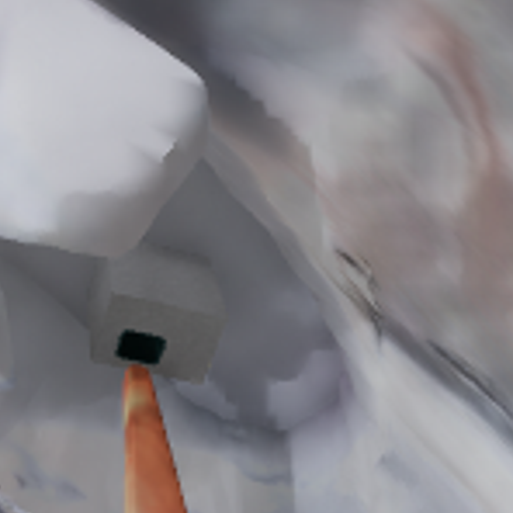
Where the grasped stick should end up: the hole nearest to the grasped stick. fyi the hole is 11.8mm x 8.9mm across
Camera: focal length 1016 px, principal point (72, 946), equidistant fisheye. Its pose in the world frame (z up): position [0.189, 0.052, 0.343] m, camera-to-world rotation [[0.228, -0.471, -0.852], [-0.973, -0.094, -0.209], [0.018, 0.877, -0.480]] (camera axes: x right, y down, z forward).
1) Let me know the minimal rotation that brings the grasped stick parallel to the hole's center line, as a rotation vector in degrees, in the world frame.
[-3, 7, 0]

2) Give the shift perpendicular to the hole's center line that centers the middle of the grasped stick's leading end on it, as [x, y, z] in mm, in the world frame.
[0.7, -2.3, 0.0]

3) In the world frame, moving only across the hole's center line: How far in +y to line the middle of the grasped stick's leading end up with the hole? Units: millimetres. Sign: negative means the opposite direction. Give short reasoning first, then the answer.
Move right ≈ 2.4 mm, along [0.38, -0.92, 0.00]
Move away from the camera ≈ 0.2 mm, along [-0.92, -0.38, 0.00]
y: 2.4 × -0.92 + 0.2 × -0.38 = -2.3 mm
So: -2.3

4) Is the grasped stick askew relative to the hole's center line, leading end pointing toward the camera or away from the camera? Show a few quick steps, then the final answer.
Leading end at (135, 372)
50 mm back along its center line: (152, 491)
If it were straight, that would be at (149, 471)
The difference has a component of 20.7 px away from the camera
At about 3.32 px/mm, that's 20.7 / 3.32 = 6.2 mm
Its tail end leans asin(6.2 / 50) = 7° that way, so its leading end points toward the camera
So: toward

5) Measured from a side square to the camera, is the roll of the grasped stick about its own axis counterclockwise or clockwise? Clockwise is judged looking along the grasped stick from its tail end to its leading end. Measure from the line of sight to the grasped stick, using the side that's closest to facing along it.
clockwise
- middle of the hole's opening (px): (140, 347)
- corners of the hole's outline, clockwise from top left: (124, 330), (165, 339), (156, 364), (116, 356)
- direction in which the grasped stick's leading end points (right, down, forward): [-0.04, -0.93, 0.37]
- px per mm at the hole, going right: 3.5
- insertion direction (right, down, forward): [-0.02, -0.88, 0.48]
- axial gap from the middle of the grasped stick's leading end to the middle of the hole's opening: 15.0 mm
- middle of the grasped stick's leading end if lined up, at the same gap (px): (144, 371)
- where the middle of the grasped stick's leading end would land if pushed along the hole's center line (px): (132, 347)
